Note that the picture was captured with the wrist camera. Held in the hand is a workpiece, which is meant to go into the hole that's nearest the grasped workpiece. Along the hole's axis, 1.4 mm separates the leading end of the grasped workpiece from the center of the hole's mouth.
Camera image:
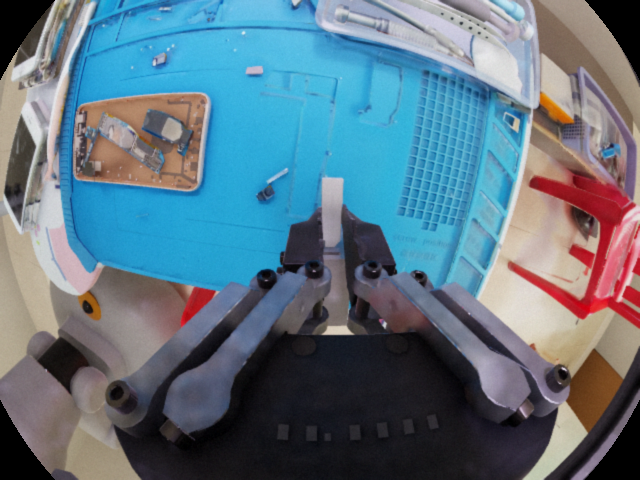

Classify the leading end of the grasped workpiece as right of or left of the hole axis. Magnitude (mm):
0.1 mm right

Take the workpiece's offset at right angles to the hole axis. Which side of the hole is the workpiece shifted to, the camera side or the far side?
The far side, 6.7 mm.

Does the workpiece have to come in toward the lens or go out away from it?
in

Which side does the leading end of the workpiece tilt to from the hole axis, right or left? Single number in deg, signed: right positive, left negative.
0

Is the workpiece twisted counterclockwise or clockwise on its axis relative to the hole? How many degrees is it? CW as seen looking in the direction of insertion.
1° clockwise
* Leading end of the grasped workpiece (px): (330, 246)
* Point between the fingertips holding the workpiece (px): (331, 208)
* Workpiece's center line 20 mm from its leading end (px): (331, 211)
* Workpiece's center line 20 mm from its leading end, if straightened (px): (331, 211)
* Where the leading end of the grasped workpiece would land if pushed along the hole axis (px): (330, 248)
